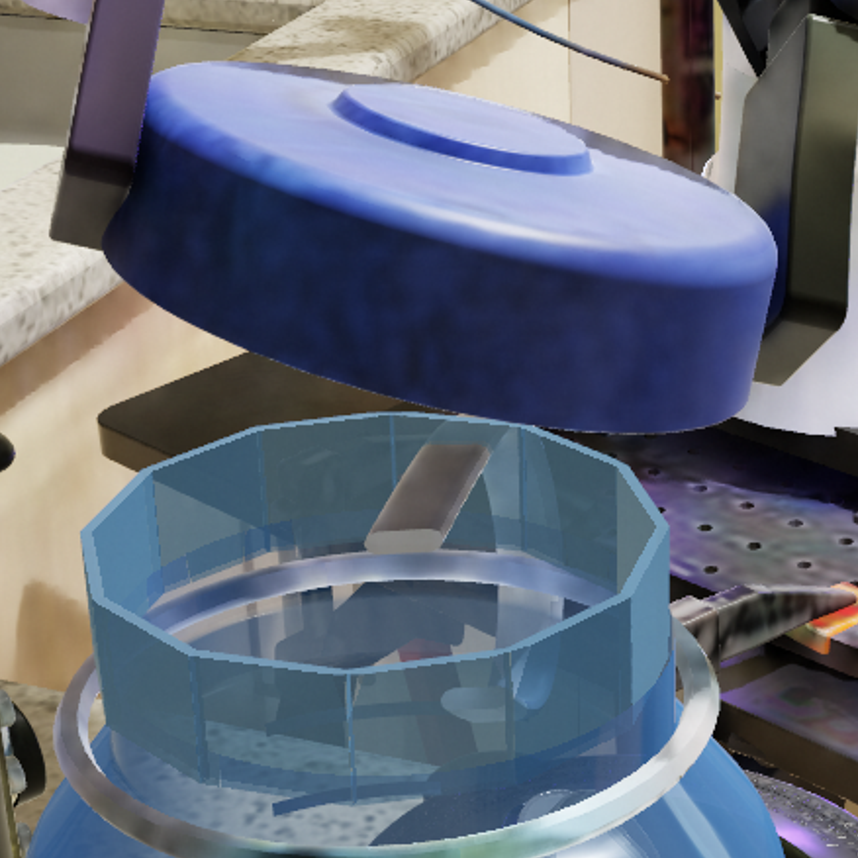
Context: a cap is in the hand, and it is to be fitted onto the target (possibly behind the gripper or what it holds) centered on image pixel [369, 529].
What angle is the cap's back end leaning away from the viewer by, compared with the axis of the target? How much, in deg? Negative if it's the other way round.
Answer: 4

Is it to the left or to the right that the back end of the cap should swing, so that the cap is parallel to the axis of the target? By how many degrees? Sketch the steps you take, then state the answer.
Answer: Lower end at [425, 319]
20 mm back along its center line: [468, 147]
If it were straight, that would be at [418, 146]
The difference has a component of 49.9 px to the right
At about 9.23 px/mm, that's 49.9 / 9.23 = 5.4 mm
Its back end leans asin(5.4 / 20) = 16° that way, so its lower end points to the left
Answer: left, 16°

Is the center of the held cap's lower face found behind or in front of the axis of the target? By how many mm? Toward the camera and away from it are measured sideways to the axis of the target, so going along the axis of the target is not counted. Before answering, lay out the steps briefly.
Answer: Lower end at [425, 319], target at [369, 529]
Gap along the axis ≈ 22.8 mm
Pushed straight on, it lands at [433, 503]
Its miss has a component of 22.8 px away from the viewer
Scale that way ≈ 3.84 px/mm
Offset = 22.8 / 3.84 = 5.9 mm
Answer: behind, 5.9 mm
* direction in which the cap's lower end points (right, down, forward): [-0.22, 0.91, 0.36]
